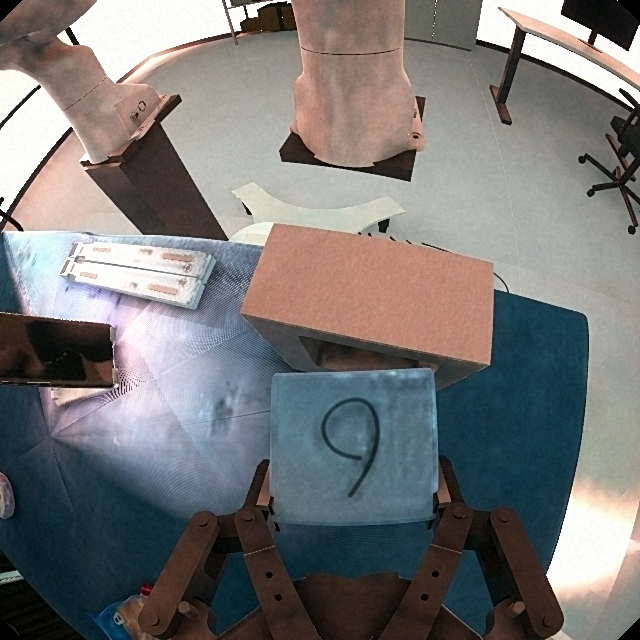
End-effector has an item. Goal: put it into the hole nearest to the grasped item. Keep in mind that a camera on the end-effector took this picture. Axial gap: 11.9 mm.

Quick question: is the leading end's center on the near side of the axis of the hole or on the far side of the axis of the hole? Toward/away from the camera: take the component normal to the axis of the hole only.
near side
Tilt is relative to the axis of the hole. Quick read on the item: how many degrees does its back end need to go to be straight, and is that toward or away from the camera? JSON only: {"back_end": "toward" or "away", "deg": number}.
{"back_end": "toward", "deg": 4}
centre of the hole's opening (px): (367, 366)
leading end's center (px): (353, 378)
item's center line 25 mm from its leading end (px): (354, 425)
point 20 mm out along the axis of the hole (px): (359, 398)
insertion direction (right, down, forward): [0.25, -0.92, 0.31]
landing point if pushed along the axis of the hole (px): (358, 357)
